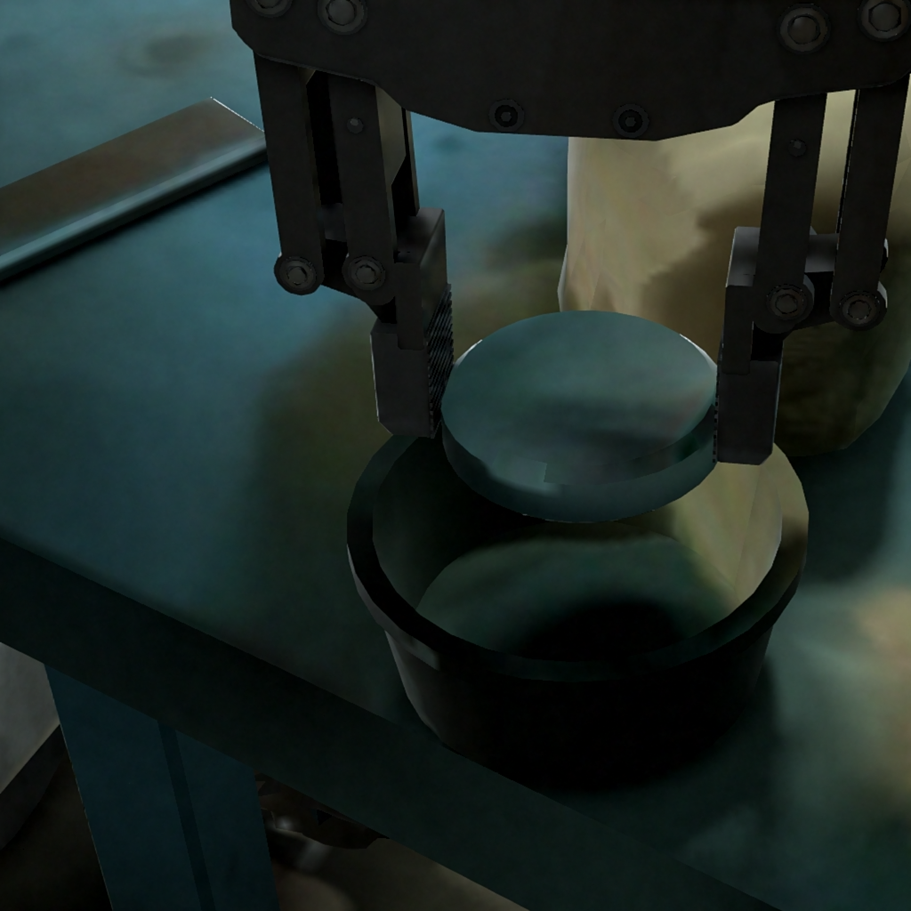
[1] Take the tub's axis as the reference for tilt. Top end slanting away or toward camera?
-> away

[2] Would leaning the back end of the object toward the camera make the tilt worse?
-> No

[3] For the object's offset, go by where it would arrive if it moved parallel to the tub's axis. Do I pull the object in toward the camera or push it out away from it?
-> Pull it in toward the camera, 8 mm.

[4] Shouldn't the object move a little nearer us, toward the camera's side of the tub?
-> Yes

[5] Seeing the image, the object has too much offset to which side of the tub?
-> The right

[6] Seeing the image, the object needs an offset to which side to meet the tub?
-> The left

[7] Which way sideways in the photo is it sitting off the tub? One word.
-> right
